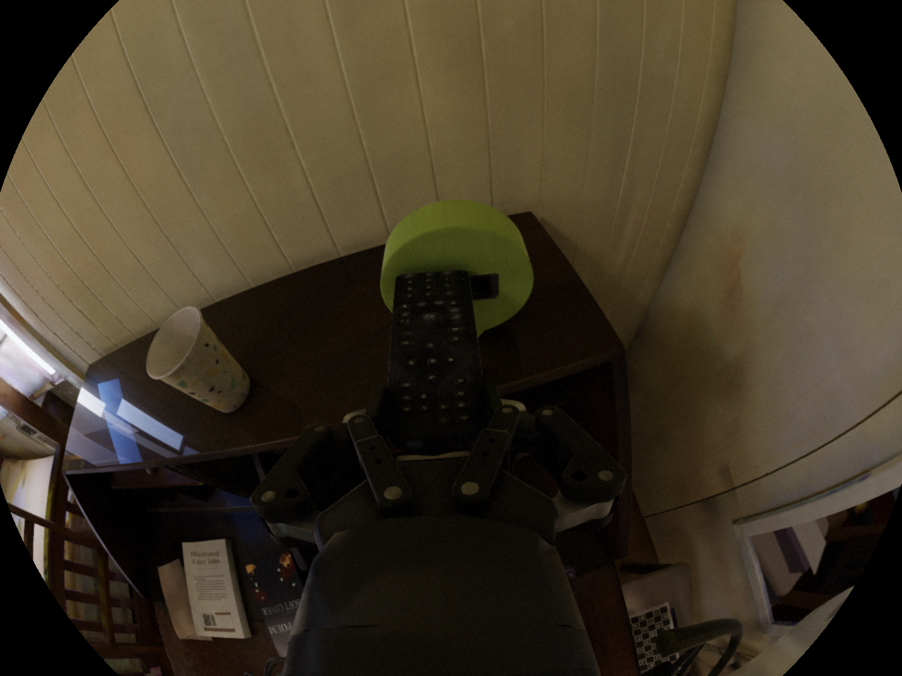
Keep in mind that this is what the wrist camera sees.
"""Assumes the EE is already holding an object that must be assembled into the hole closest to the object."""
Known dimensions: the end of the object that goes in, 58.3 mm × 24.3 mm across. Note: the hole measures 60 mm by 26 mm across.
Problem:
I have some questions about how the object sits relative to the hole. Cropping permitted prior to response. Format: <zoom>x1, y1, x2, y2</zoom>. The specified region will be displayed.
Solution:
<zoom>290, 190, 620, 520</zoom>
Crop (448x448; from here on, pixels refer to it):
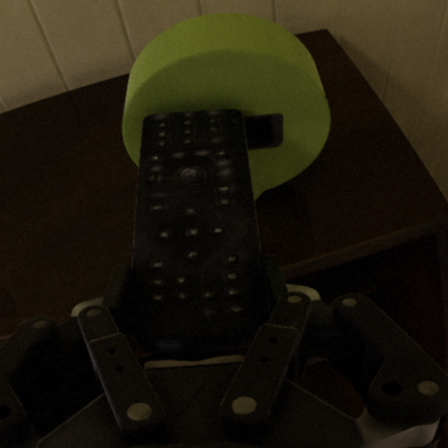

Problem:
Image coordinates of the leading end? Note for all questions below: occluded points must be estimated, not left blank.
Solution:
(193, 124)

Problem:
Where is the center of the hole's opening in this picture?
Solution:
(227, 136)

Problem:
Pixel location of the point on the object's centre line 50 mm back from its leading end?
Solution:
(195, 189)

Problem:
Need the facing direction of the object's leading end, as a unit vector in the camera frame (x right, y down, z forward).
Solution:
[-0.05, -0.80, 0.60]

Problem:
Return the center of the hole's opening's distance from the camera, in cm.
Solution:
28.2 cm

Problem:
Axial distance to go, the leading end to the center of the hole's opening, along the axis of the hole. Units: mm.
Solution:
4.1 mm

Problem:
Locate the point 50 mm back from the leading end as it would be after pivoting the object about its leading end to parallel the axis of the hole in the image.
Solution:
(194, 190)

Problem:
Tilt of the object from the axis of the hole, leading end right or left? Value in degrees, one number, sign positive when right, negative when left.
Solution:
0

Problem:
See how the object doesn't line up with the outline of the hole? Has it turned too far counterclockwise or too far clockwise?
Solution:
clockwise

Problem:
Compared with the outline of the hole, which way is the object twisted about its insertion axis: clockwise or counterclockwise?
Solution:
It's twisted clockwise.

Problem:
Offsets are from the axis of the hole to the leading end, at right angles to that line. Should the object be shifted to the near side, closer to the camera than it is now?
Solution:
No

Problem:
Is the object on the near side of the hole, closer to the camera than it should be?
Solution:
Yes

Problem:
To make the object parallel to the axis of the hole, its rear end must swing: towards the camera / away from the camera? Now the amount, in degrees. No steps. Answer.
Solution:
away, 1°

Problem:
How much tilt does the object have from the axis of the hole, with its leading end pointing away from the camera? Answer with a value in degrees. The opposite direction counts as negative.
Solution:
1
